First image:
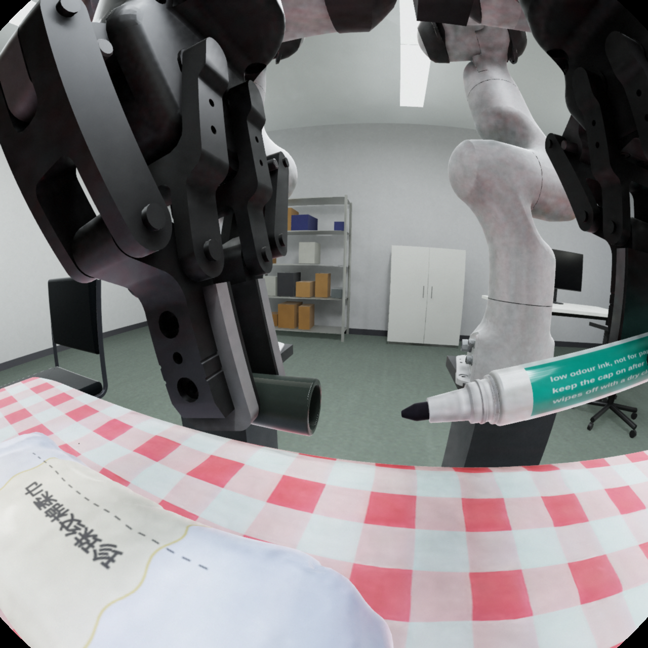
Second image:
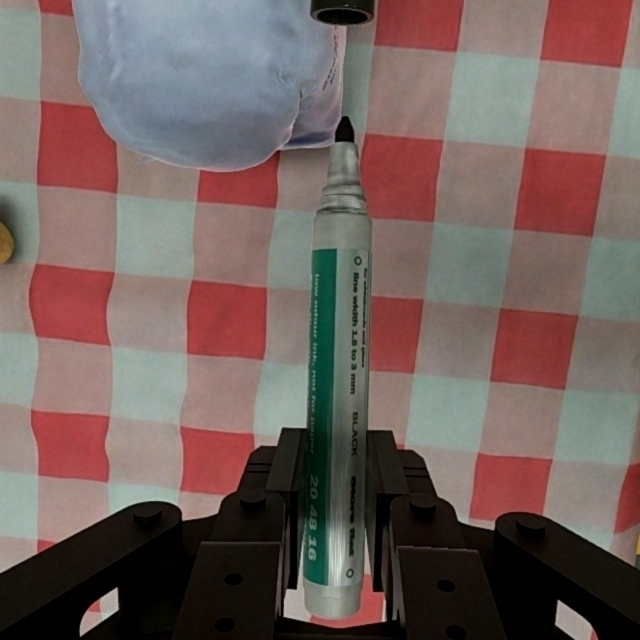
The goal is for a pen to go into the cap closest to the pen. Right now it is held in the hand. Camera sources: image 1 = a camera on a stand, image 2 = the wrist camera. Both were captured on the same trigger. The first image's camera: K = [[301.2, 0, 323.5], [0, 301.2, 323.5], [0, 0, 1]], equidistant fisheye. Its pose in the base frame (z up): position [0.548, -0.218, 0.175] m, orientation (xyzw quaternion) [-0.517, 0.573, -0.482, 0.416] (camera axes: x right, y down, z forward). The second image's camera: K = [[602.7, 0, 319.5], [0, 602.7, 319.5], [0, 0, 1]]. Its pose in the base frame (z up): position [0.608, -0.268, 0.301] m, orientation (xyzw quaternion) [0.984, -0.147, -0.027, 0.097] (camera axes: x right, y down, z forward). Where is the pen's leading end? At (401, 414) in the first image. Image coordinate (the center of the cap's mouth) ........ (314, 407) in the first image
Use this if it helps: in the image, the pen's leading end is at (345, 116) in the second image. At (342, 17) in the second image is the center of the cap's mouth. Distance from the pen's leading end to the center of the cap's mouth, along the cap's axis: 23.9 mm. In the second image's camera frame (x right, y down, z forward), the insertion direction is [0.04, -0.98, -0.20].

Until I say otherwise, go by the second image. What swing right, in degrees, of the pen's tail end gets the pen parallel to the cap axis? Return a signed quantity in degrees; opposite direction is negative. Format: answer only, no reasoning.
-1
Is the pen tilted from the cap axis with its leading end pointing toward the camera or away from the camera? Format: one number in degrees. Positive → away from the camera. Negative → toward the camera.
13
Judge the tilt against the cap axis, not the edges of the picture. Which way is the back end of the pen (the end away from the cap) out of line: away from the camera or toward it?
Toward it
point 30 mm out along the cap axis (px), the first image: (423, 417)
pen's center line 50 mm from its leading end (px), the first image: (563, 382)
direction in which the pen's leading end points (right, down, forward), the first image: [-0.96, 0.15, 0.23]
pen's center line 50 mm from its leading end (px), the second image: (340, 308)
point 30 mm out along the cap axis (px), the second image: (336, 140)
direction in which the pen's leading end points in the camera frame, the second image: [0.03, -1.00, 0.02]
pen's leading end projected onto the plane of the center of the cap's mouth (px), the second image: (350, 17)
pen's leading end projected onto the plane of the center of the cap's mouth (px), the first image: (316, 405)
